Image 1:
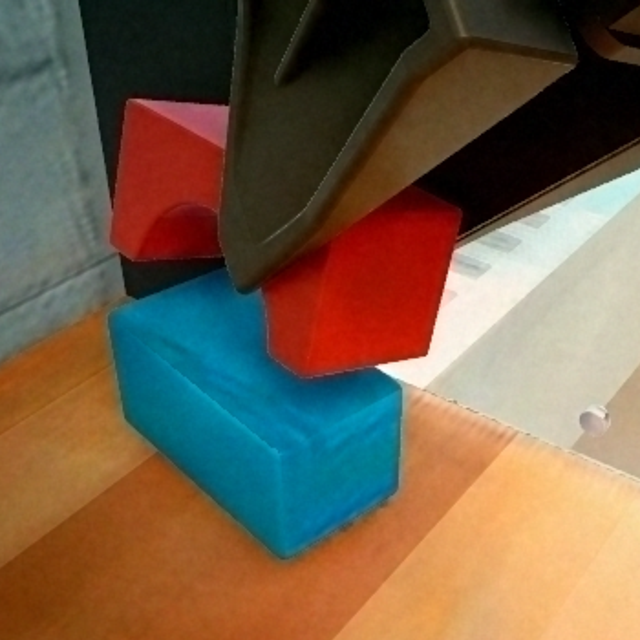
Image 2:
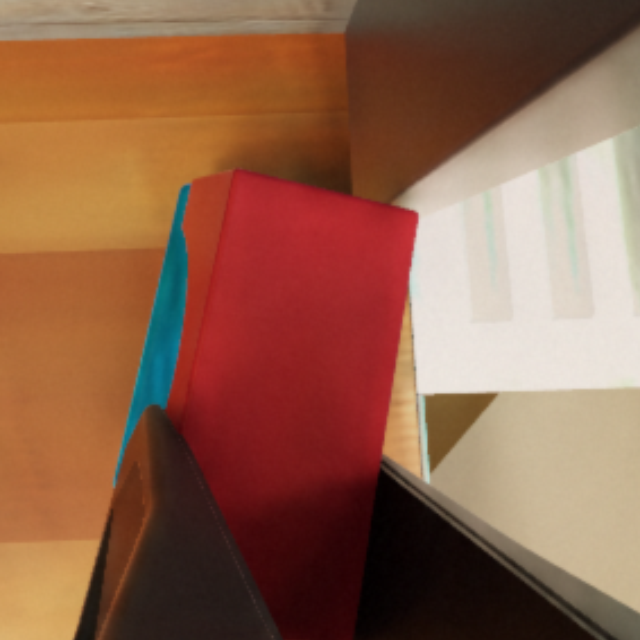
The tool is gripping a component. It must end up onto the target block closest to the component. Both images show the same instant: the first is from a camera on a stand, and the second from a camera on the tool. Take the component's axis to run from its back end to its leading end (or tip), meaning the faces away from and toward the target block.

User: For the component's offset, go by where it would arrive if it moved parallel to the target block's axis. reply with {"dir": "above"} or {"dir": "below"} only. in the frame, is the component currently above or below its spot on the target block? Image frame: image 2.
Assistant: {"dir": "below"}
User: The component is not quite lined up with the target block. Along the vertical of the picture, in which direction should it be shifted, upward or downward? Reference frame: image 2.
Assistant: Upward
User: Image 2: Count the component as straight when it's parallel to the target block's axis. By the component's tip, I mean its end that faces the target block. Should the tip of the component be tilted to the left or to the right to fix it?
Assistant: The tip should be tilted to the right.
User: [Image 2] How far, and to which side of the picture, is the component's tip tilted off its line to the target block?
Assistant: 17° to the left
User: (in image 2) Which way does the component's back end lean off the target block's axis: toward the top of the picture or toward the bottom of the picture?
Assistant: down
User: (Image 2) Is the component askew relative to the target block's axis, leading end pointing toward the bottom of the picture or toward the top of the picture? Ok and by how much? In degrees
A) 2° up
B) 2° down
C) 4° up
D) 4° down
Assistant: A
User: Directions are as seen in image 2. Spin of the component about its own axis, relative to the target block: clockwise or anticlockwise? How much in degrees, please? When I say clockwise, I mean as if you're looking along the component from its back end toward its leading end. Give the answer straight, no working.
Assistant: 0°
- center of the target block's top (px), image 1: [250, 345]
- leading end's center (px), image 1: [264, 300]
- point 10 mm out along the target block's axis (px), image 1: [247, 301]
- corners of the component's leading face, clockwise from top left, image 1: [106, 244], [235, 239], [428, 358], [302, 381]
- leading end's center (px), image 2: [236, 367]
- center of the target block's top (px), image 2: [224, 349]
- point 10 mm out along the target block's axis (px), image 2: [221, 356]
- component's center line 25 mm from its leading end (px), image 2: [283, 398]
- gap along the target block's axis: 9.7 mm
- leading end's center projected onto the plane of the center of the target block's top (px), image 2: [238, 359]
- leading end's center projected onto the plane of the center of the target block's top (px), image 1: [266, 342]
